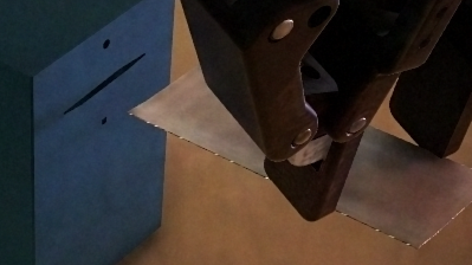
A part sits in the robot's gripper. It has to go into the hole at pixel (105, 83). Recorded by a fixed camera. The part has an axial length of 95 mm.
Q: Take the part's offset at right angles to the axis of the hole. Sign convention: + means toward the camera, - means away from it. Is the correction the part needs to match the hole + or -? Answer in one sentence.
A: The correction is +.
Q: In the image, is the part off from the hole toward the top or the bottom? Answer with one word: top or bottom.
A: top
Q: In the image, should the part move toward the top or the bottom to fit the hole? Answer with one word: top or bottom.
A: bottom
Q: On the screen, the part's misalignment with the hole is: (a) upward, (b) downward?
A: (a) upward
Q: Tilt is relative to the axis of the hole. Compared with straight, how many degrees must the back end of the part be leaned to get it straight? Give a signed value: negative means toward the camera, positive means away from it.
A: +7°
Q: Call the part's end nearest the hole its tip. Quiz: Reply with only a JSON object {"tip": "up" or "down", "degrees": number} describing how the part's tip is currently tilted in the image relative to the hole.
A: {"tip": "down", "degrees": 2}
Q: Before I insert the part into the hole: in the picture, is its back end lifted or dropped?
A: Lifted
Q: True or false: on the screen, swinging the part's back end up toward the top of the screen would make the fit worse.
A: True
